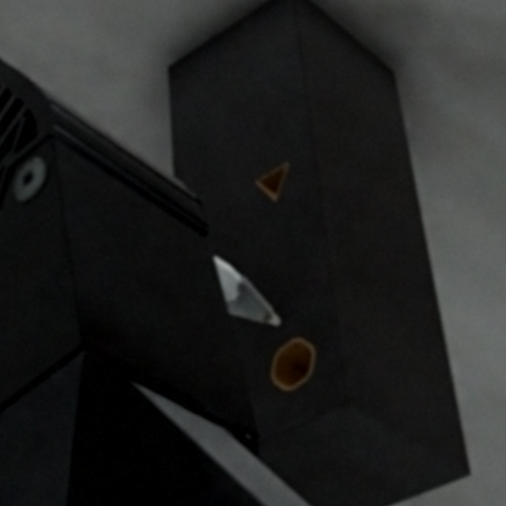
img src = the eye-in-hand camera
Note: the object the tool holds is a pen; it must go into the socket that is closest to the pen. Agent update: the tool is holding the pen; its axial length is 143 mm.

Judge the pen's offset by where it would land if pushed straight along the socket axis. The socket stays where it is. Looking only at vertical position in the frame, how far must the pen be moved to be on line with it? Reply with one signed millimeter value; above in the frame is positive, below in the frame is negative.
-5 mm
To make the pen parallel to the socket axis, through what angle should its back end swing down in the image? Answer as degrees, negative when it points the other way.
0.8
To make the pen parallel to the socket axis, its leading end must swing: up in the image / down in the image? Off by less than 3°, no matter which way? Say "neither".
neither
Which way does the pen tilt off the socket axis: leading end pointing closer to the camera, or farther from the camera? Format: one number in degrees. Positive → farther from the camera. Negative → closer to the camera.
-1.5
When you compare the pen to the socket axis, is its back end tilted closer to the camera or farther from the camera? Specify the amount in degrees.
1.5° farther
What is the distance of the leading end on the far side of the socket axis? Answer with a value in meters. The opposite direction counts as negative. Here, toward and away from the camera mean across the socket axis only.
-0.006
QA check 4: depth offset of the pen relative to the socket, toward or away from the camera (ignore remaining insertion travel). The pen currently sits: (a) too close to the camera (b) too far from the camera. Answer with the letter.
a
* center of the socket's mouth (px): [292, 364]
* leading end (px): [277, 322]
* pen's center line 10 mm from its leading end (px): [241, 298]
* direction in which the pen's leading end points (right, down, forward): [0.68, 0.45, 0.59]
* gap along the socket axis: 0.014 m
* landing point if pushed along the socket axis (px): [326, 351]
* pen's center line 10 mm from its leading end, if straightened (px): [241, 300]
